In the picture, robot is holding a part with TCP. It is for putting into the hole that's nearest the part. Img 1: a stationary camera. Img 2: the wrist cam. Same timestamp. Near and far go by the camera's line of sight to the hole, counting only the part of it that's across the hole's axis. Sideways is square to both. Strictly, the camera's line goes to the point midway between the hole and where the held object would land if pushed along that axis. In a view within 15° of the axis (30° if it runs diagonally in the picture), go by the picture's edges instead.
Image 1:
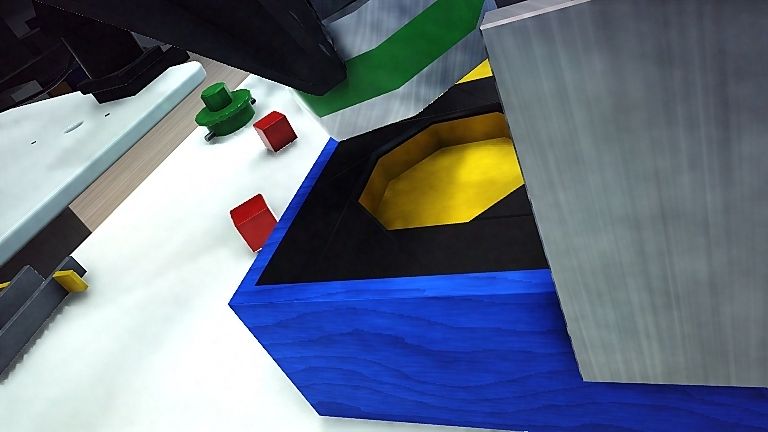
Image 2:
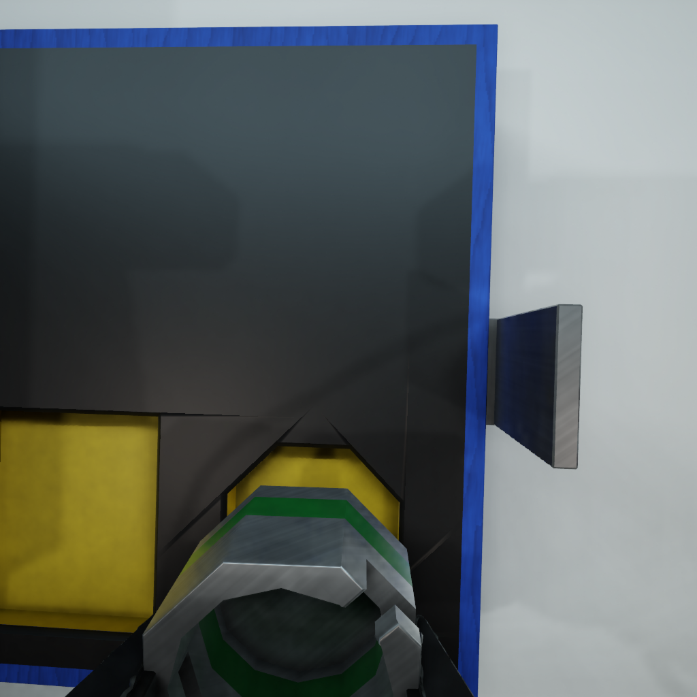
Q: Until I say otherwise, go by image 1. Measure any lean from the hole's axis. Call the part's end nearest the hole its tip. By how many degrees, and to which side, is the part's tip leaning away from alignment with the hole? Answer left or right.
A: 8 degrees, right
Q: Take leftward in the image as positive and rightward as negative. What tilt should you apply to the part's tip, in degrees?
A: 8°
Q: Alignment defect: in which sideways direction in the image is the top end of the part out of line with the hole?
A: Left
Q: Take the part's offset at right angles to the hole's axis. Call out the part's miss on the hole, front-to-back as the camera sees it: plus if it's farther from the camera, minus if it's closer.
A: -1.4 mm
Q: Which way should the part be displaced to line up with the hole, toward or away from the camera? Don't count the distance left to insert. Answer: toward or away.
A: away
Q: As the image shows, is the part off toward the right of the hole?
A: No
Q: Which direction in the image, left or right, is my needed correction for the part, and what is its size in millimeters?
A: Right, 1.9 mm
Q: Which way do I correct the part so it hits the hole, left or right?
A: right
